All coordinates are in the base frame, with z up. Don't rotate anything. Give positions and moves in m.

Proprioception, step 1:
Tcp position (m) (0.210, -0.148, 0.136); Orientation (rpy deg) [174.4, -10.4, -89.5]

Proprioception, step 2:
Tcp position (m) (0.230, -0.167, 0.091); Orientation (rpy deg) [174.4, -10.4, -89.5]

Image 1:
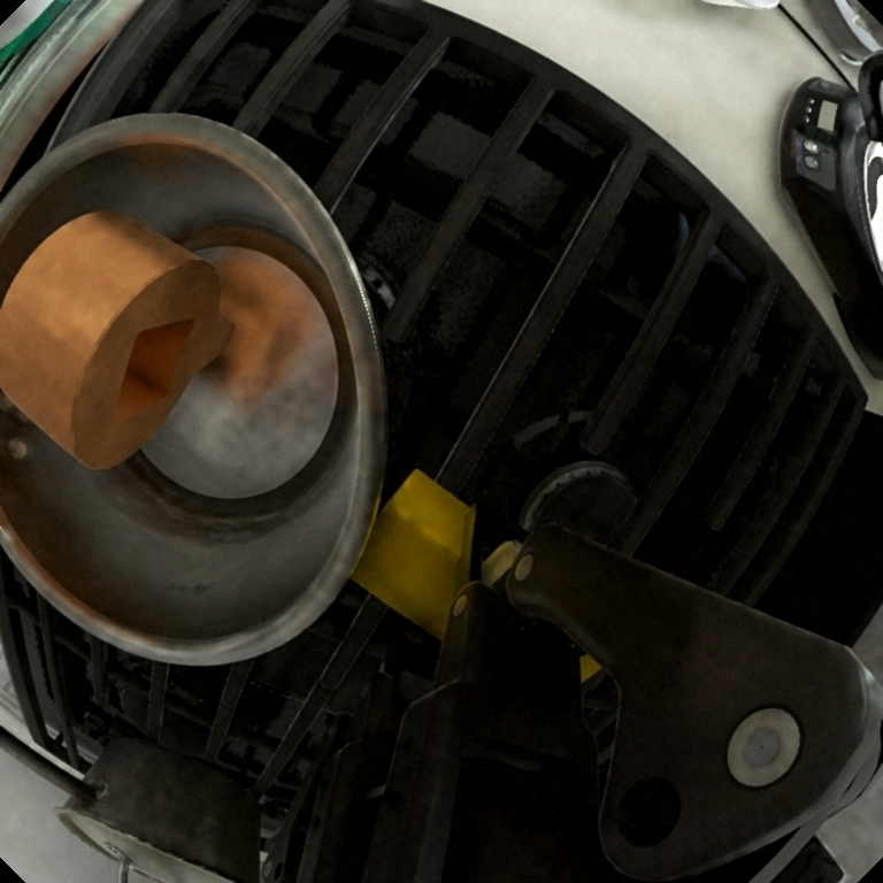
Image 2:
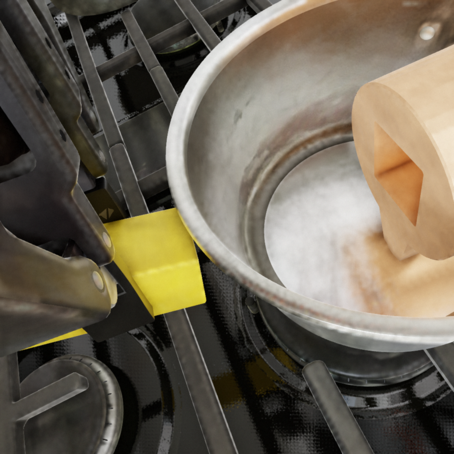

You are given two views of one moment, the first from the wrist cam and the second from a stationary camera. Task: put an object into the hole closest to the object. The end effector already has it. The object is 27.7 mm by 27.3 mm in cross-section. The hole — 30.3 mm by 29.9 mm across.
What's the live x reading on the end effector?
0.230 m
